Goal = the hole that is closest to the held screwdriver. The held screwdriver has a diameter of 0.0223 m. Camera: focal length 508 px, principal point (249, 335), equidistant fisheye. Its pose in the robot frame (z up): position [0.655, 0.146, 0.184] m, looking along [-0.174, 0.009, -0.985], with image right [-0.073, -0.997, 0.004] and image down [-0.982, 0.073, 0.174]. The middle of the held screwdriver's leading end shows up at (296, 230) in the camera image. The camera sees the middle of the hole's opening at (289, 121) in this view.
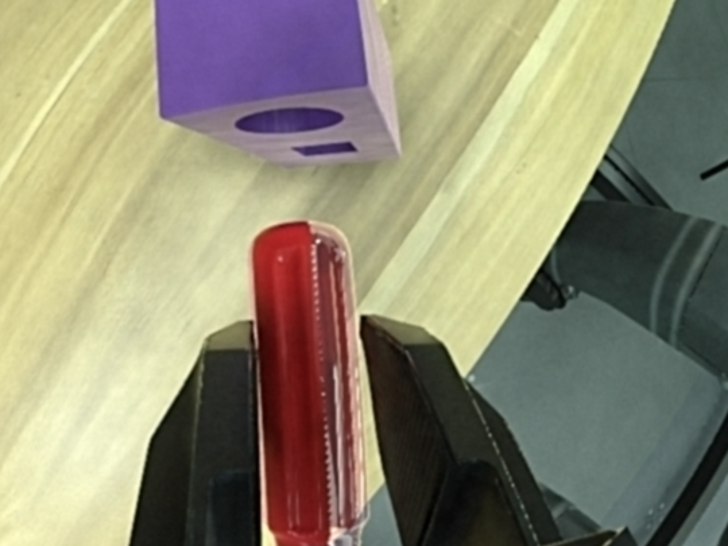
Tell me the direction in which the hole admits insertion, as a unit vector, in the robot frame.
[1.00, 0.00, 0.00]
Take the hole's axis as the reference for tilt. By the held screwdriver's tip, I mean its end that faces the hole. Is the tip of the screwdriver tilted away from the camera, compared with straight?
Yes
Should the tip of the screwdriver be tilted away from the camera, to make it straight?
No
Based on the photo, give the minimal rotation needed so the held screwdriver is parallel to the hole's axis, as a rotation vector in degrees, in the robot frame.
[0, -17, 1]
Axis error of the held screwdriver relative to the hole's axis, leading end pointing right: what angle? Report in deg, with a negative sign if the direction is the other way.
-1
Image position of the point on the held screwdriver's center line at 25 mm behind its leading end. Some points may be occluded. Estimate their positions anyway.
(305, 345)
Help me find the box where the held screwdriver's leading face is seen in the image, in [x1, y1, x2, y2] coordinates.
[253, 215, 339, 243]
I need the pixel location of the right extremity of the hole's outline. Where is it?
(344, 118)
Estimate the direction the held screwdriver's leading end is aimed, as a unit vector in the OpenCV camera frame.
[-0.06, -0.99, 0.12]
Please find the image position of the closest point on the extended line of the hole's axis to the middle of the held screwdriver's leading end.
(297, 230)
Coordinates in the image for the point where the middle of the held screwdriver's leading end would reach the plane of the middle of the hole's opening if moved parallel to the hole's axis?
(288, 120)
